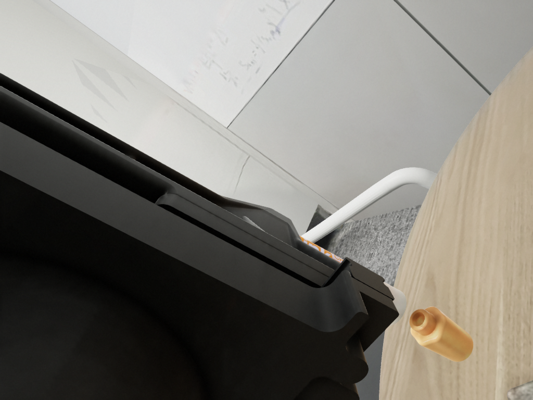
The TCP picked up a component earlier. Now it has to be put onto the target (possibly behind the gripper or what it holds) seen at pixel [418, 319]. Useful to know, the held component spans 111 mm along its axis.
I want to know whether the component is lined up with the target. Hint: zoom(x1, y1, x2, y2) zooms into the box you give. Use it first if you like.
zoom(340, 280, 440, 380)
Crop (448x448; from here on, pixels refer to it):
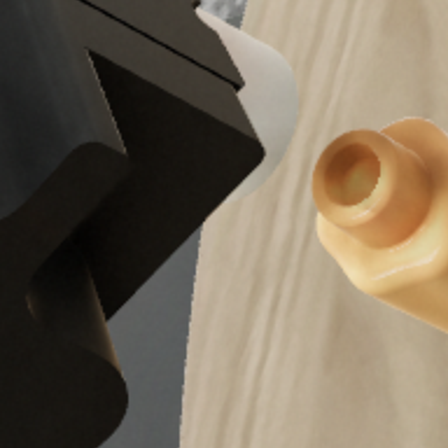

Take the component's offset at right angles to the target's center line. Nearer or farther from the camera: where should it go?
nearer

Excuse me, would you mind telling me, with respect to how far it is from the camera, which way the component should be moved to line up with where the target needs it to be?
Nearer the camera

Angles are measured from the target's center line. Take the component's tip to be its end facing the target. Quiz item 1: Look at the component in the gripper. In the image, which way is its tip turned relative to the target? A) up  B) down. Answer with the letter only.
A

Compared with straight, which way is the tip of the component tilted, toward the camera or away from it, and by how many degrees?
Toward the camera, 2°

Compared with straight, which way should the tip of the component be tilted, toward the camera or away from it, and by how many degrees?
Away from the camera, 2°
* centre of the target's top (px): [350, 174]
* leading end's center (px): [236, 122]
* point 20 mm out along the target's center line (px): [216, 84]
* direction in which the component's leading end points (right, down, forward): [0.85, 0.47, 0.23]
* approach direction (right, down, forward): [0.80, 0.54, 0.26]
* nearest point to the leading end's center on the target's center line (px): [276, 124]
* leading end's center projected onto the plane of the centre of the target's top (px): [309, 171]
